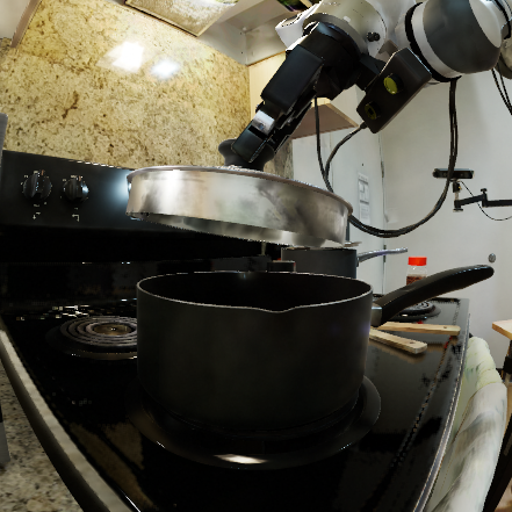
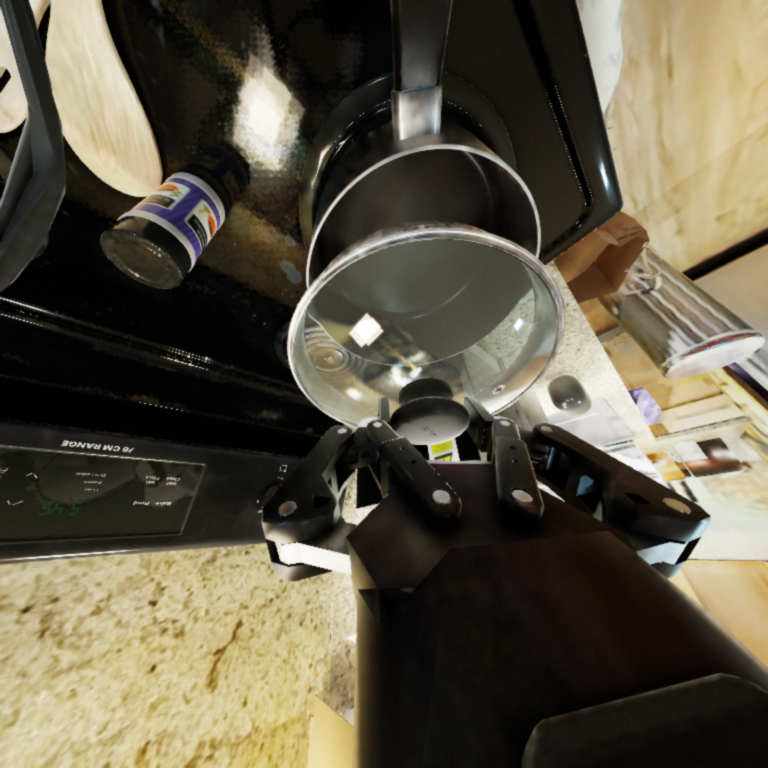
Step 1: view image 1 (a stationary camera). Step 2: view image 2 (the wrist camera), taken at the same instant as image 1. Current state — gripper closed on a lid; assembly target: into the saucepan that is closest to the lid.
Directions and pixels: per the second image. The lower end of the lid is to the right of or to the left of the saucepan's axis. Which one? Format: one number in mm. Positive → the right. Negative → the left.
-11.9
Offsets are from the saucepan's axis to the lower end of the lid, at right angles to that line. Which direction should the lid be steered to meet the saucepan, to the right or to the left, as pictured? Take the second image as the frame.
It should be steered to the right.
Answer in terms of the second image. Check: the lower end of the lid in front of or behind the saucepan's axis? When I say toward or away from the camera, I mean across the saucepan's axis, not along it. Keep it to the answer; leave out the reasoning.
behind
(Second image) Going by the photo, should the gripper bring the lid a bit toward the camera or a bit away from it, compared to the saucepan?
A bit toward the camera, 17.5 mm.
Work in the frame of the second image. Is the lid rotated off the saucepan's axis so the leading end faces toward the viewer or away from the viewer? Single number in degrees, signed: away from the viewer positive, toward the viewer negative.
8
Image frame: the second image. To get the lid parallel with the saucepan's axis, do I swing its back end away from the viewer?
yes
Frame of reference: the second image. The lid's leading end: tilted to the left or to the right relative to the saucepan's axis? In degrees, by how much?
1° right
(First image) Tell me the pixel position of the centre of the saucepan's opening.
[255, 284]
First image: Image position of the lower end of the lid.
[234, 233]
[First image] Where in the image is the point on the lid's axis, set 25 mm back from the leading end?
[238, 206]
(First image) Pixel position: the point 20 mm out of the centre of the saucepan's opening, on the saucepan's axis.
[256, 262]
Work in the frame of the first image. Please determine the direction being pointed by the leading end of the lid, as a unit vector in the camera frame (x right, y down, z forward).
[-0.16, 0.98, -0.10]
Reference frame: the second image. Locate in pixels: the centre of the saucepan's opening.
[418, 298]
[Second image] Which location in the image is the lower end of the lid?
[415, 349]
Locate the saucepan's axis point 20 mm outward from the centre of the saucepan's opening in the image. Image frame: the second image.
[421, 312]
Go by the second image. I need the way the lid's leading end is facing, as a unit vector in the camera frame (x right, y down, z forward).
[-0.01, -0.76, 0.65]
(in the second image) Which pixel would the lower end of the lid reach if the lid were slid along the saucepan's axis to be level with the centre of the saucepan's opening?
[409, 315]
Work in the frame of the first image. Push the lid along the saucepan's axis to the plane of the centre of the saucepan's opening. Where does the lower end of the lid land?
[233, 283]
